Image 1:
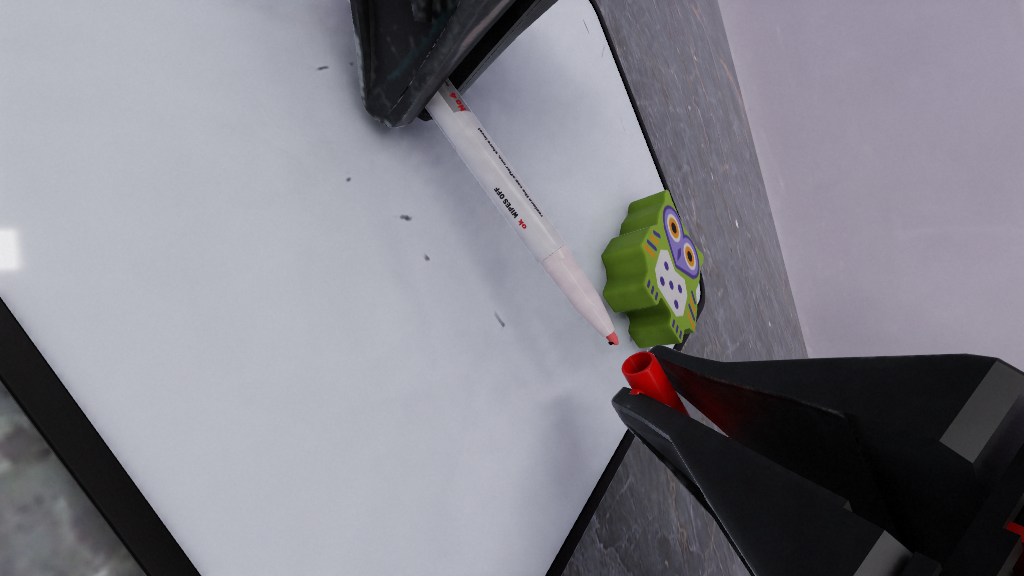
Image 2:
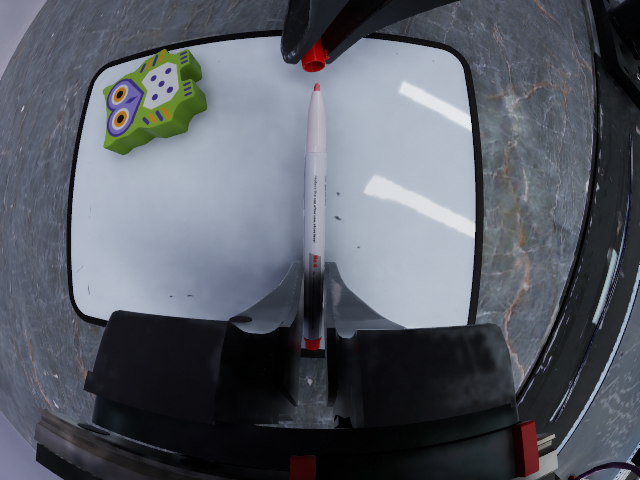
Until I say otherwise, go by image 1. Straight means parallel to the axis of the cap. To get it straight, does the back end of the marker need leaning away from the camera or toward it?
Toward the camera
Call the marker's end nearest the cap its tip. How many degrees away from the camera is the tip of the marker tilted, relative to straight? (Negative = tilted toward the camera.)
-16°
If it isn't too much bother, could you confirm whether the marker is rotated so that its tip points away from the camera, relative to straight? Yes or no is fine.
No
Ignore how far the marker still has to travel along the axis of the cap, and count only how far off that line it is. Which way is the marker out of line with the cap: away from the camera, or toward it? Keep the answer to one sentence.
It is out of line away from the camera.
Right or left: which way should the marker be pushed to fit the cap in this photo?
It should be pushed to the right.
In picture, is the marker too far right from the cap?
No
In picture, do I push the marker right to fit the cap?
Yes
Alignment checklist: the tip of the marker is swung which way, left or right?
right
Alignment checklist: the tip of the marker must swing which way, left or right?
left
